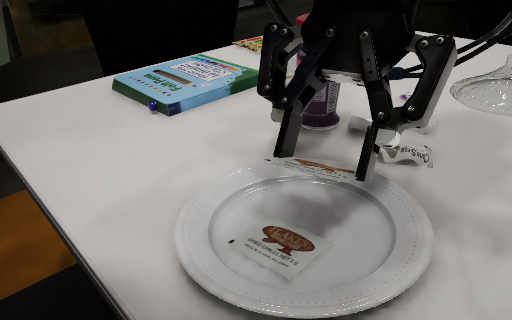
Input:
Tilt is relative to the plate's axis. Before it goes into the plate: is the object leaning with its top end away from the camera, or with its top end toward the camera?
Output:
away

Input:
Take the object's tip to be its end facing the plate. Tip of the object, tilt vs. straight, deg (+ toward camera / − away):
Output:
19°

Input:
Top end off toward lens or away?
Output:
away

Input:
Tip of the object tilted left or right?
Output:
Left

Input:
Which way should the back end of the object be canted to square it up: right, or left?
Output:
It should be canted left.

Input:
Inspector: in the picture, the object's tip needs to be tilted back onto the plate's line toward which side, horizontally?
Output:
Right

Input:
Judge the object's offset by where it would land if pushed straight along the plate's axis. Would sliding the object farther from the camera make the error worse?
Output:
Yes

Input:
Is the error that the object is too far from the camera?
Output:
Yes

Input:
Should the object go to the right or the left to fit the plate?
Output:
It should go to the left.

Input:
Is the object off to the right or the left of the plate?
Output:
It's off to the right.
